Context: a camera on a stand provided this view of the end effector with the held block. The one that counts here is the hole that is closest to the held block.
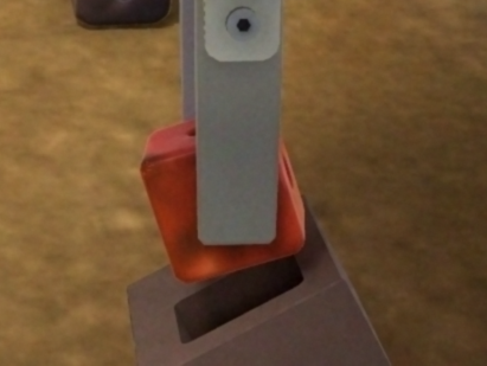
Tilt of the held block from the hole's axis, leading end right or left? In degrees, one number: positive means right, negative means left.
-10
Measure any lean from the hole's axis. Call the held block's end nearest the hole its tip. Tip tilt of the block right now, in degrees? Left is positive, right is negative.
+10°
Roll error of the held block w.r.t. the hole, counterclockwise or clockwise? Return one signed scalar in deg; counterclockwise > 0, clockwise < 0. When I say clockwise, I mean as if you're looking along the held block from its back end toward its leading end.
-7
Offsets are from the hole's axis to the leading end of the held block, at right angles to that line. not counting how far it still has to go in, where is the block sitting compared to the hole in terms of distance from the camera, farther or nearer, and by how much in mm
farther, 2.2 mm
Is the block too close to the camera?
No.
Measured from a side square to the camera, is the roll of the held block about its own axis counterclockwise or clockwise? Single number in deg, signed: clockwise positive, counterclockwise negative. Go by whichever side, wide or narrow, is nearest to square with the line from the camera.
7
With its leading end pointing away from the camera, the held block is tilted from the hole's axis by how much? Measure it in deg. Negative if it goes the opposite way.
0
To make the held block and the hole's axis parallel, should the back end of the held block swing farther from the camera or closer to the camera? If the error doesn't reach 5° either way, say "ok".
ok
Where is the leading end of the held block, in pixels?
(244, 251)
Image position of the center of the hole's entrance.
(237, 293)
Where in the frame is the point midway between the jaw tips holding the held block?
(228, 222)
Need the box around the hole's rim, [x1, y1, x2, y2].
[173, 243, 305, 346]
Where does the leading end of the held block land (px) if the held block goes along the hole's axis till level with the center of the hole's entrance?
(258, 278)
